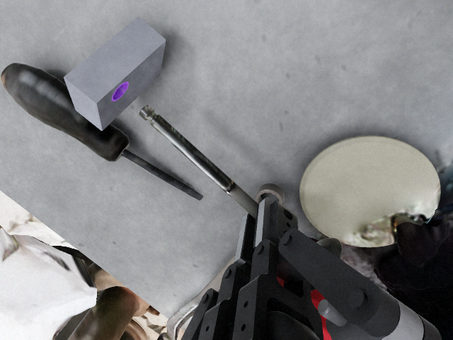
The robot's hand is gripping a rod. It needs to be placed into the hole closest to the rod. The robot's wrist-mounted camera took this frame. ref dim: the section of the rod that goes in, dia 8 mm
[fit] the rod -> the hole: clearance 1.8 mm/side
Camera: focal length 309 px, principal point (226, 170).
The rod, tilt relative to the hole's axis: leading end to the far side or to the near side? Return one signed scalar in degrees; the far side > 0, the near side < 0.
1

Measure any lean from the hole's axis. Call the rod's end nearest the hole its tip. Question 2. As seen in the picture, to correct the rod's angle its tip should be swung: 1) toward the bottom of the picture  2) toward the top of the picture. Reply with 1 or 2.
1
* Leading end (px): (143, 109)
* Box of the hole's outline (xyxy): [113, 83, 127, 99]
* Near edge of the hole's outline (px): (117, 89)
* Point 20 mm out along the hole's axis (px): (148, 114)
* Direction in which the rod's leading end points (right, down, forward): [-0.74, -0.67, -0.05]
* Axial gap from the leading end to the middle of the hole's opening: 16.5 mm
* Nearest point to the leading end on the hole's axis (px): (143, 110)
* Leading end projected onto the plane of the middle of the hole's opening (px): (120, 91)
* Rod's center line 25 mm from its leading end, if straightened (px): (177, 137)
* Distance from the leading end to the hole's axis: 0.5 mm
